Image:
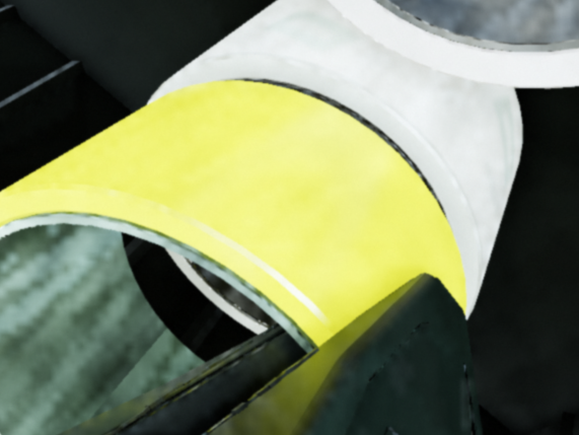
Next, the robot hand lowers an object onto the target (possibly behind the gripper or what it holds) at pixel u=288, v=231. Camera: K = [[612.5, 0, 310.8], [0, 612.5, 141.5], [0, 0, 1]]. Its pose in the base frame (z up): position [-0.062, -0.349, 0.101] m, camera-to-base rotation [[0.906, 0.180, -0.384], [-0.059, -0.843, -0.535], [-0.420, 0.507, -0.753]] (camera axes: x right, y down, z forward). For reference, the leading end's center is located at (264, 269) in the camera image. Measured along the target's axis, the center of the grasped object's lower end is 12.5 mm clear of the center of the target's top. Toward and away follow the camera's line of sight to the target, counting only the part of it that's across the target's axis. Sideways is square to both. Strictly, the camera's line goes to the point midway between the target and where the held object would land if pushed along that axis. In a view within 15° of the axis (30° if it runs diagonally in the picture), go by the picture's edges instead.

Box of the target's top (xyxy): [131, 57, 479, 368]

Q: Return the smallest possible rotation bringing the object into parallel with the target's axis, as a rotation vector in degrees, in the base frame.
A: [8, -4, 0]

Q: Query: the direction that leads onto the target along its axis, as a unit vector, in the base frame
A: [0.00, 0.00, -1.00]
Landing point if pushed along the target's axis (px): (289, 234)
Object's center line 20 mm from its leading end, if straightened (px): (215, 336)

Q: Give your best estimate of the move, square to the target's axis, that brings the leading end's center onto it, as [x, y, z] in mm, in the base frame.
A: [-0.3, 0.8, 0.0]

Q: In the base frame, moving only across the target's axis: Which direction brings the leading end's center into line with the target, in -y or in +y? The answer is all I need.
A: +y

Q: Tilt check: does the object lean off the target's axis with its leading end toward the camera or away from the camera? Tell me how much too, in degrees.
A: 9° away
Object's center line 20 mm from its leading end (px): (221, 328)

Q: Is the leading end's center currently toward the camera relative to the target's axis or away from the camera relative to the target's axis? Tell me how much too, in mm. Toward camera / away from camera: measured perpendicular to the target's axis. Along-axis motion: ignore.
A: 0.6 mm away
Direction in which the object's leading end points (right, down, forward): [0.36, -0.40, 0.85]
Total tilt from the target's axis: 9°
